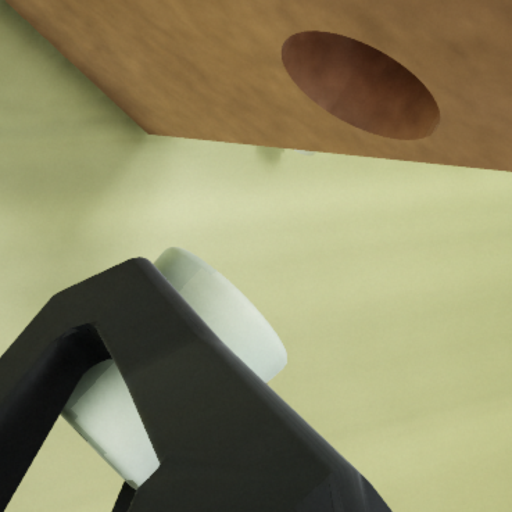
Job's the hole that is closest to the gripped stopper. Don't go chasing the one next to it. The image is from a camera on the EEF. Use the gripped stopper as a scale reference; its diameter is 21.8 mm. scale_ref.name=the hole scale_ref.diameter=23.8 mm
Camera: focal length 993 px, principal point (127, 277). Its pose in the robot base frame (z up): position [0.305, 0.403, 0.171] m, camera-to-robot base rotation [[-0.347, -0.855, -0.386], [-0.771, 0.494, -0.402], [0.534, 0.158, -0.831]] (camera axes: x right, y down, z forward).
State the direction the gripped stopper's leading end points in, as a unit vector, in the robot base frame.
[0.29, -0.95, 0.14]

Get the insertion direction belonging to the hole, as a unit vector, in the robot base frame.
[0.47, -0.88, 0.00]

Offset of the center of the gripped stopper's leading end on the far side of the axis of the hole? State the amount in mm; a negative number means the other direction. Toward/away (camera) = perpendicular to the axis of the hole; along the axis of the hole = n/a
0.5

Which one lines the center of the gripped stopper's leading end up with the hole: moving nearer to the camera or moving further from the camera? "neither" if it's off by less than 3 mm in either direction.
neither

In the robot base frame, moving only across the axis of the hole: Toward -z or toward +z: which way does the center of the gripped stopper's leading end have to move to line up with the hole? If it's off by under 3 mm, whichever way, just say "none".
none

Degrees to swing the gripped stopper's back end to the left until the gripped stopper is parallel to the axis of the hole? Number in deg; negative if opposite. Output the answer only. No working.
-14

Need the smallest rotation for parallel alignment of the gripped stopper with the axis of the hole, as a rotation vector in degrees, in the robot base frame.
[7, 4, 11]

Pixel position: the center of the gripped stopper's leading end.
(228, 303)

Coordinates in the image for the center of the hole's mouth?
(358, 88)

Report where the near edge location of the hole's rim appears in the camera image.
(380, 51)

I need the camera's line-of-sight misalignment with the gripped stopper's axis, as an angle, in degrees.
78

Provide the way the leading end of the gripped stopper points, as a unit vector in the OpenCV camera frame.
[0.71, -0.69, 0.16]

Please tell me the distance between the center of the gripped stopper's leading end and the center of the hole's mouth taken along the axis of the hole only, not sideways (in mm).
35.0

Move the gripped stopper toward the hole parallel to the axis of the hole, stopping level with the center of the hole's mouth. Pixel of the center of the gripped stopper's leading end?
(355, 88)

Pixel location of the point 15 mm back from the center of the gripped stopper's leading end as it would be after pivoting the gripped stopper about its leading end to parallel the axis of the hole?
(170, 401)
